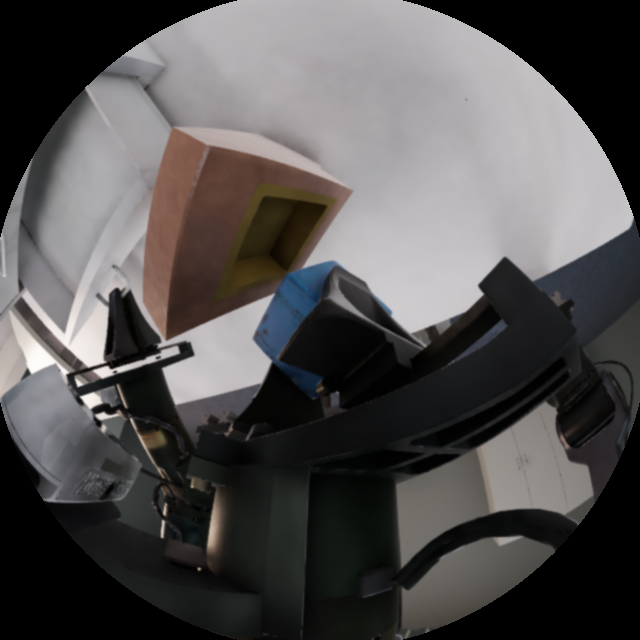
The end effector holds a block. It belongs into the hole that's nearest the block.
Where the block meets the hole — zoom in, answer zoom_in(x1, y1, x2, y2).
zoom_in(170, 110, 410, 350)
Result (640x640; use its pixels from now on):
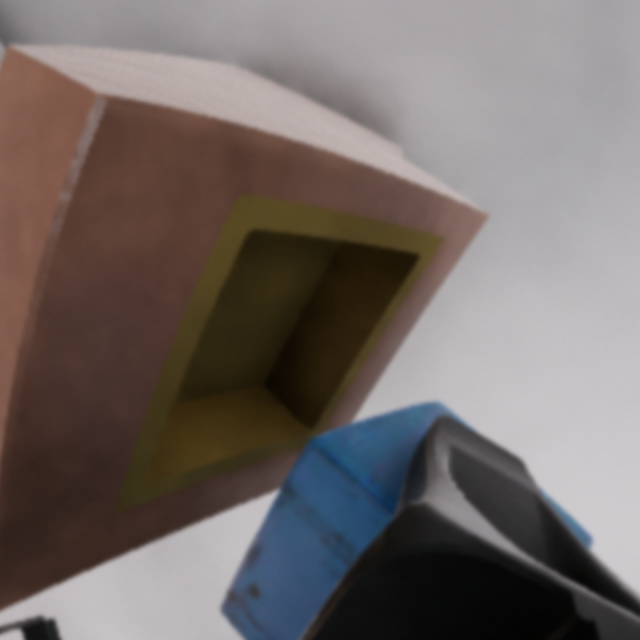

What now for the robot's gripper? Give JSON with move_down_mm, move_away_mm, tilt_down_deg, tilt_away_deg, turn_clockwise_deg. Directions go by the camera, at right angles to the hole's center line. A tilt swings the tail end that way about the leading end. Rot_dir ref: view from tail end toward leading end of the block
{"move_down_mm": -15.5, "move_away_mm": -21.8, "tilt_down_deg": 1, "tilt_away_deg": 0, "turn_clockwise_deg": 0}

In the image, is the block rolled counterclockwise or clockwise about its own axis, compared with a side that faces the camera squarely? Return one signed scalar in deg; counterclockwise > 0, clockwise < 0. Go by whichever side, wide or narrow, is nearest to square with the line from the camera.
+35

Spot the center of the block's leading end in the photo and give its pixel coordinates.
(329, 498)

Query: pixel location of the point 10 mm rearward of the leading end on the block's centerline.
(362, 528)

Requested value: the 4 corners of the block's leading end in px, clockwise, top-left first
(308, 432), (437, 396), (343, 537), (215, 611)

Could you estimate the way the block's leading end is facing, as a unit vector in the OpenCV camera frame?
[-0.72, -0.68, 0.14]

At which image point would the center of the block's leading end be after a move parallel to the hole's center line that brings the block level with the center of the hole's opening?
(270, 440)

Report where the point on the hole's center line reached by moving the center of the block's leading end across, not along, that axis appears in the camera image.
(359, 419)
